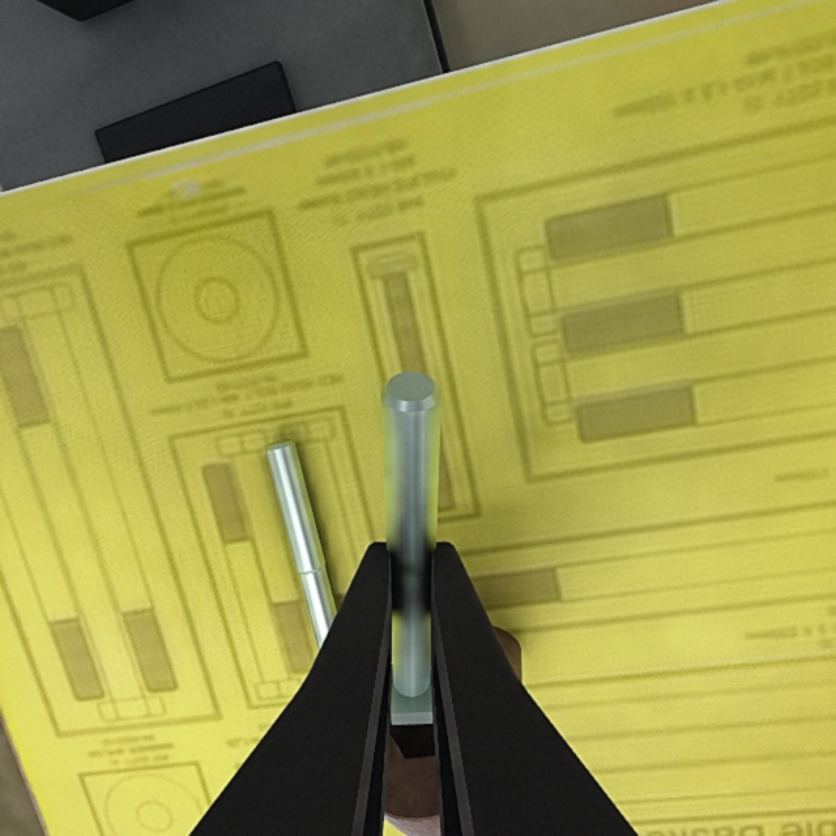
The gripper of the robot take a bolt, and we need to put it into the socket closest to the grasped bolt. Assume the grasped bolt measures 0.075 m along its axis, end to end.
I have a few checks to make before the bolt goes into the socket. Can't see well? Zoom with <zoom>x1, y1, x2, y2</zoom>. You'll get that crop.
<zoom>210, 506, 540, 836</zoom>
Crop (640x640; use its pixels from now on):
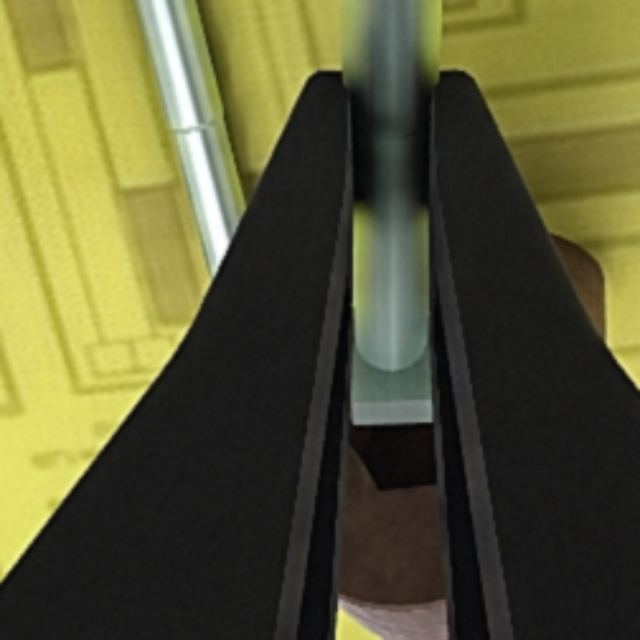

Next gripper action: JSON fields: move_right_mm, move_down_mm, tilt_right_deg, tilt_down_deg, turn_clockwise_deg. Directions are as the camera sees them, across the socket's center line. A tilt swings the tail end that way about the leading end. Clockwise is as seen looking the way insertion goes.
{"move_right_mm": 0.3, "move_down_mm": 2.9, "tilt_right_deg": -14, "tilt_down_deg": 8, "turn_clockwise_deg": 0}

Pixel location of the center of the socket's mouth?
(407, 412)

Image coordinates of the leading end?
(391, 363)

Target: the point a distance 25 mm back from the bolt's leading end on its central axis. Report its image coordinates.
(391, 220)

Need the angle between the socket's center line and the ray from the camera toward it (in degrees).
23

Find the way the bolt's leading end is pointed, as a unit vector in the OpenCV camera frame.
[0.00, 0.76, 0.65]

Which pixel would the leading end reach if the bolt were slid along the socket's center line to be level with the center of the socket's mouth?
(405, 384)
